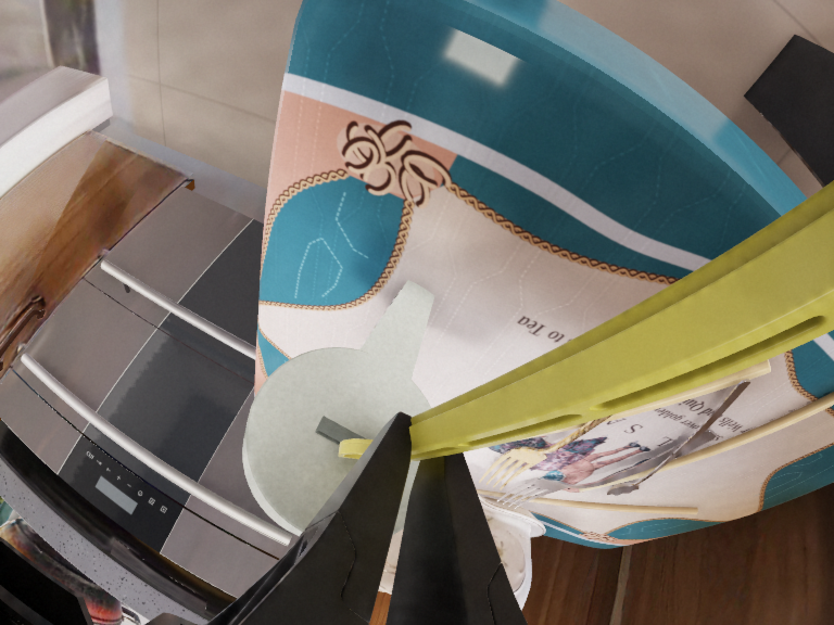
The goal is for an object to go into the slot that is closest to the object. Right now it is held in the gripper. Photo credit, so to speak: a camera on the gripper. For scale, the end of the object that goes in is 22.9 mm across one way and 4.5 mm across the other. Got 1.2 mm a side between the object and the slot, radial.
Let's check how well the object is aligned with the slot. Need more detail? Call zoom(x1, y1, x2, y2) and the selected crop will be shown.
zoom(270, 300, 490, 520)
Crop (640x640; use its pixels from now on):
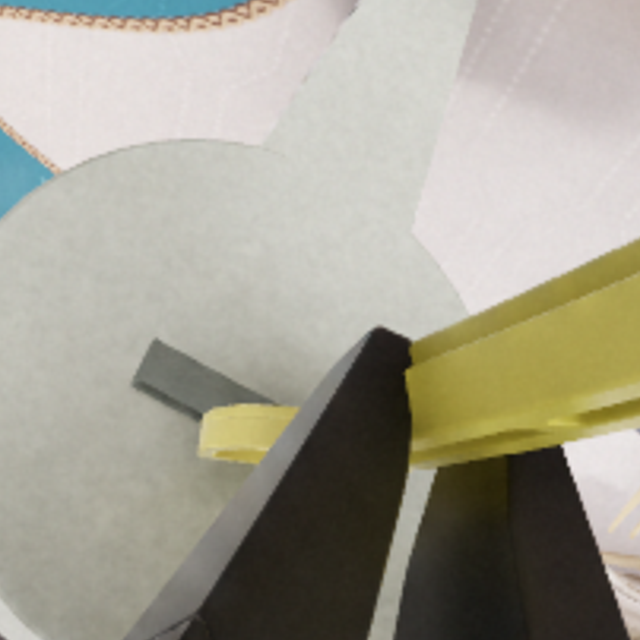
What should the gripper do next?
Tilt the object's tail end 2° right and 6° toward the top of the picture, pivoting on its leading end. Turn it 18° clockwise, as seen from its tail end. Shift the object 5.5 mm left and 4.9 mm toward the top of the picture. Then guide it straight in.
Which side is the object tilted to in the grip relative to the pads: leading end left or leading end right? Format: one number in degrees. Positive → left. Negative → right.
0
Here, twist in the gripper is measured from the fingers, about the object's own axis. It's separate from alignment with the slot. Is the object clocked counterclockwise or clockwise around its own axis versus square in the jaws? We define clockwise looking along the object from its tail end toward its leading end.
Counterclockwise
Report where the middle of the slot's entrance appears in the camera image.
(234, 411)
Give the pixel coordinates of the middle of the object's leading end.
(281, 452)
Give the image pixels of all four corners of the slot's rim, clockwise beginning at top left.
(154, 337), (336, 433), (315, 482), (129, 385)
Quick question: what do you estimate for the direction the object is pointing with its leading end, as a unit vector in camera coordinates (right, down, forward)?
[-0.38, 0.39, 0.84]
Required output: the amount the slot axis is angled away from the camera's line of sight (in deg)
21
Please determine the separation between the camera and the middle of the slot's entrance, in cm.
14.8 cm
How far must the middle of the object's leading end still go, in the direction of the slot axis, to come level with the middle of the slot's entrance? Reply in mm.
2.2 mm
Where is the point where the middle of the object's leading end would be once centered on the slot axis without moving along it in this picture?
(239, 407)
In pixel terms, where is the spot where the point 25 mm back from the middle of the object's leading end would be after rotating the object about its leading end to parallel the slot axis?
(360, 407)
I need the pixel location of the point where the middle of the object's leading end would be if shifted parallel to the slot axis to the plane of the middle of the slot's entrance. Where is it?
(276, 455)
